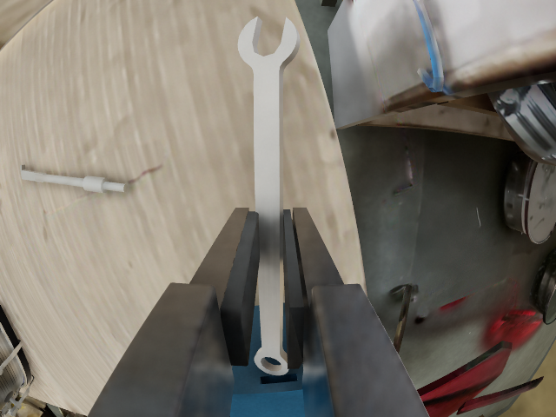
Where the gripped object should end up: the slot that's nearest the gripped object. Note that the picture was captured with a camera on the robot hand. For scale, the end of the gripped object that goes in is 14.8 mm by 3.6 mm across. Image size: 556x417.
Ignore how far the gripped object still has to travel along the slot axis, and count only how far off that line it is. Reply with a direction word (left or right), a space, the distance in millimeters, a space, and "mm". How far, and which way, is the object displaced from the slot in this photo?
left 1.6 mm
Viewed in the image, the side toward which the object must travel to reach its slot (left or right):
Right
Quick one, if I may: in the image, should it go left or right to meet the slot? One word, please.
right
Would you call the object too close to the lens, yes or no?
No
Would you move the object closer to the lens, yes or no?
Yes
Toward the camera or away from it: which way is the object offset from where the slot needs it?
Away
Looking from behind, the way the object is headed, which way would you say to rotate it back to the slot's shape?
Counterclockwise.
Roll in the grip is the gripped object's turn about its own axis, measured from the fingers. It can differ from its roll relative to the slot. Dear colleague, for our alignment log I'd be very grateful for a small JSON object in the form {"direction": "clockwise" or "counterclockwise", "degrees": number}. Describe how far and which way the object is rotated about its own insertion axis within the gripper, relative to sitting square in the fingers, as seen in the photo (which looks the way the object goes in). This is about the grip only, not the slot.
{"direction": "clockwise", "degrees": 18.6}
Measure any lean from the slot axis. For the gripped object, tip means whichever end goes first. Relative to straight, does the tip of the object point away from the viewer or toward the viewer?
away
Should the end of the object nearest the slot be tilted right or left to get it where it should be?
right
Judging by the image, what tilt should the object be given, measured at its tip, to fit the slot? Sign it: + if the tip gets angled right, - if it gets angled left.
5.2°
